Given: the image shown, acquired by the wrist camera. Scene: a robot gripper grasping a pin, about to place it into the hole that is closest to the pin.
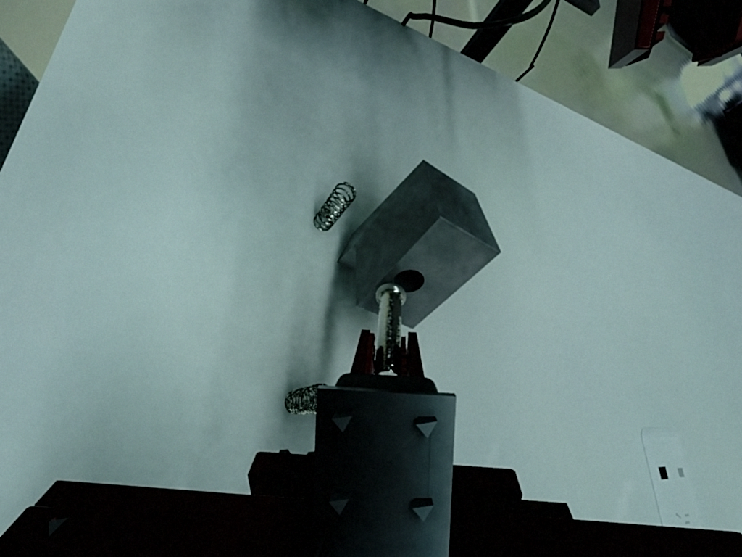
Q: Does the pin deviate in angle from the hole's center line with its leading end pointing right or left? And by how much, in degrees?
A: Right, 5°

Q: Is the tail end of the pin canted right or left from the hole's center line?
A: Left

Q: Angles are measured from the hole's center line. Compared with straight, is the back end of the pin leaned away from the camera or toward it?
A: Toward the camera

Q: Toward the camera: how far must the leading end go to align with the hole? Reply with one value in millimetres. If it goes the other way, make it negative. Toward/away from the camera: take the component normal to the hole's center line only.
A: 0.9

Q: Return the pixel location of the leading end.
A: (391, 294)

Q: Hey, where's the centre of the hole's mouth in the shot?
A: (408, 281)

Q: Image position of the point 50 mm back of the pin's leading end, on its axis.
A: (388, 362)

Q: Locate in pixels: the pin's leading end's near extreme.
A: (389, 282)

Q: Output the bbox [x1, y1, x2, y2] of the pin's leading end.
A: [376, 282, 405, 305]

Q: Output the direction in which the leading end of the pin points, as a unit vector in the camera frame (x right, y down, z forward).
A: [0.07, -0.58, 0.81]

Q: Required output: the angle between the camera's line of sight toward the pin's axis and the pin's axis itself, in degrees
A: 38°

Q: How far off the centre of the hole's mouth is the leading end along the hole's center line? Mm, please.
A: 7.4 mm

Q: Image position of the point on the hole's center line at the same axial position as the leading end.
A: (409, 290)

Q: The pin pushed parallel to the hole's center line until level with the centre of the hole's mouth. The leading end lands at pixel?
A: (390, 285)
